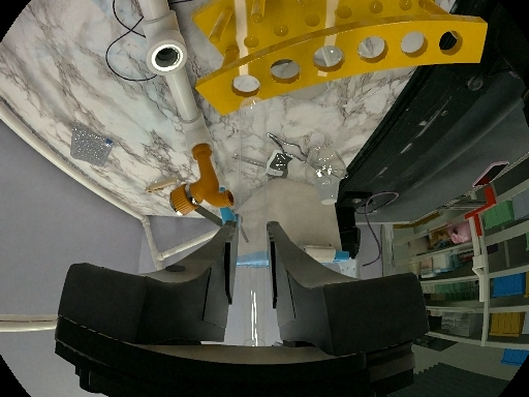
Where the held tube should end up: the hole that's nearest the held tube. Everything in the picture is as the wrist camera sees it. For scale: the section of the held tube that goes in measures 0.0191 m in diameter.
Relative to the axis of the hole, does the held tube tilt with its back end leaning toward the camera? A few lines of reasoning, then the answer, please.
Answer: If it were straight, the held tube would be seen about 42° from end-on
It's seen about 67° from end-on
Its back end leans 67 - 42 = 25° away from the camera, so its leading end points toward the camera
Answer: No
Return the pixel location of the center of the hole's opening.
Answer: [245, 86]
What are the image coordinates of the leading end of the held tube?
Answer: [253, 97]
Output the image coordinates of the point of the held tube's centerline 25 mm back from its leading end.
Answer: [252, 130]
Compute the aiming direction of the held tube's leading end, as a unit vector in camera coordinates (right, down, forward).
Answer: [0.00, -1.00, -0.07]
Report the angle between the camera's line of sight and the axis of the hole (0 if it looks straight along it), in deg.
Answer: 39°
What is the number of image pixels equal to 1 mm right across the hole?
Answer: 1.3
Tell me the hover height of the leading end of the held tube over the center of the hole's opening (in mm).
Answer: 12.3 mm
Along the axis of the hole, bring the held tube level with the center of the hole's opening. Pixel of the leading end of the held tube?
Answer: [254, 87]
